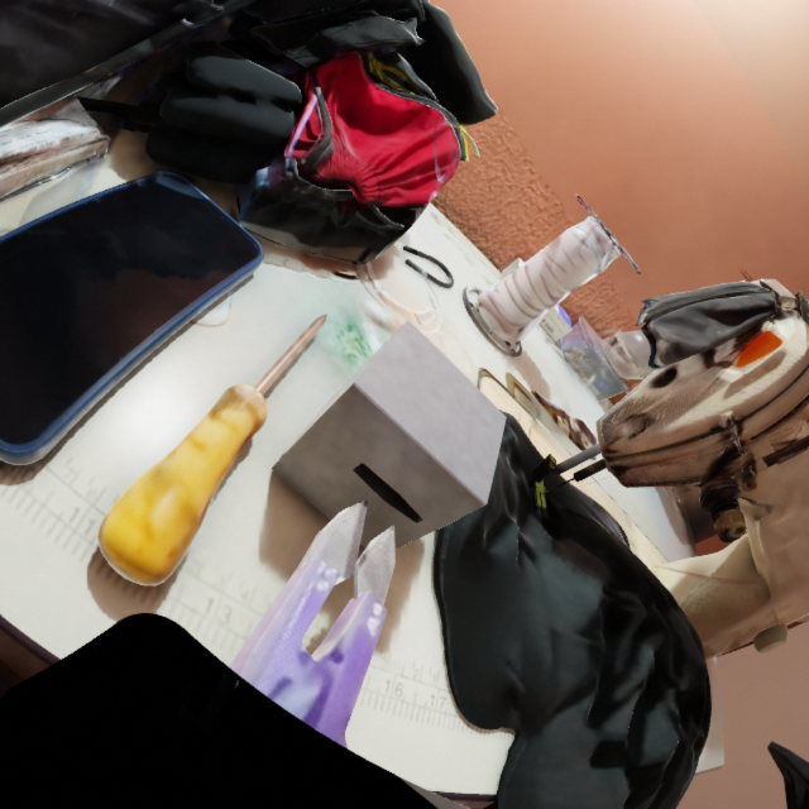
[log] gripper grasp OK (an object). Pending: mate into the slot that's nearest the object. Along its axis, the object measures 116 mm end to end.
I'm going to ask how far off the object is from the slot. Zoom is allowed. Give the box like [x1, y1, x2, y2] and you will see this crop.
[130, 400, 500, 770]
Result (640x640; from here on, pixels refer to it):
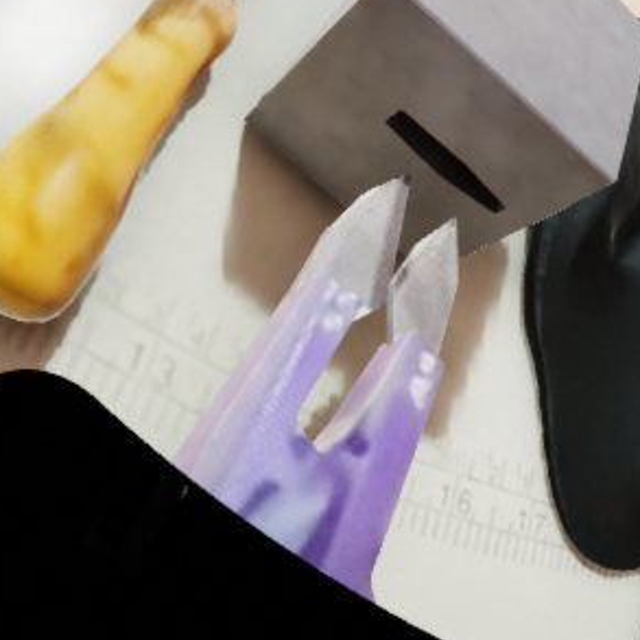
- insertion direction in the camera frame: [0.31, -0.52, 0.79]
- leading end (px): [431, 196]

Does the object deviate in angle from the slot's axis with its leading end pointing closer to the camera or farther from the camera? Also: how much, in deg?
16° farther

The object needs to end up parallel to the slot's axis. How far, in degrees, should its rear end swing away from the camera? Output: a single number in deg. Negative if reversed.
16
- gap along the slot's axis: 9.0 mm
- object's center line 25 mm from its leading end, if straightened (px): [379, 298]
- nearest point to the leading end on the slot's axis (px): [430, 197]
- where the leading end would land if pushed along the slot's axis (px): [447, 164]
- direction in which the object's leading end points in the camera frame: [0.21, -0.30, 0.93]
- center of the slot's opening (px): [446, 165]
